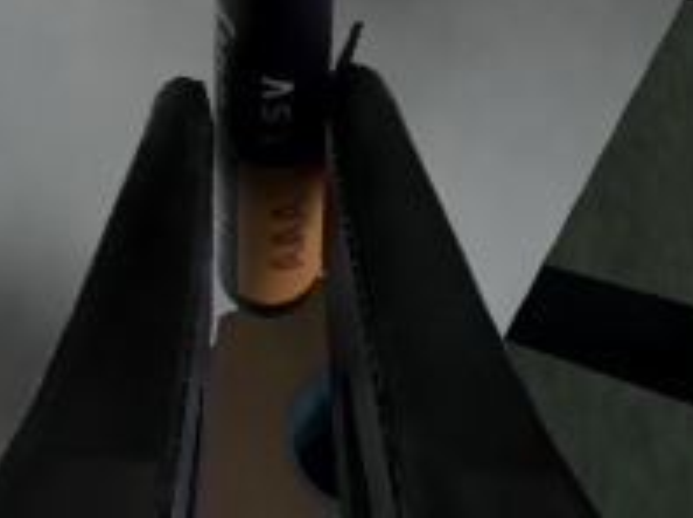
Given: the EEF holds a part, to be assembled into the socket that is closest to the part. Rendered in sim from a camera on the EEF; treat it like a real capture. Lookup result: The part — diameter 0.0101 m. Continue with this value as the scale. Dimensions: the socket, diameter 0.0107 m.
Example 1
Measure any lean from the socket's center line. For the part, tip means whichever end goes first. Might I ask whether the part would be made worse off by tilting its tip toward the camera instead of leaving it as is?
Yes
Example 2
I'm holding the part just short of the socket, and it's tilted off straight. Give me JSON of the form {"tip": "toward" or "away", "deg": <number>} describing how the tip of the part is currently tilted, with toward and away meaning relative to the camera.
{"tip": "toward", "deg": 2}
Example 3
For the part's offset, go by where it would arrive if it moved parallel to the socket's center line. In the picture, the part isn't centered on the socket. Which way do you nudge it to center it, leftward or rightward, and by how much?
Rightward, 8.1 mm
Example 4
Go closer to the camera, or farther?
Closer.
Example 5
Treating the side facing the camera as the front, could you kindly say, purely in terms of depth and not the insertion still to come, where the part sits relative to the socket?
Behind it
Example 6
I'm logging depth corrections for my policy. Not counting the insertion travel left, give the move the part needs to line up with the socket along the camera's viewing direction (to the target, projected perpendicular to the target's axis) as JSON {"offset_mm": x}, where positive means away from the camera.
{"offset_mm": -3.1}
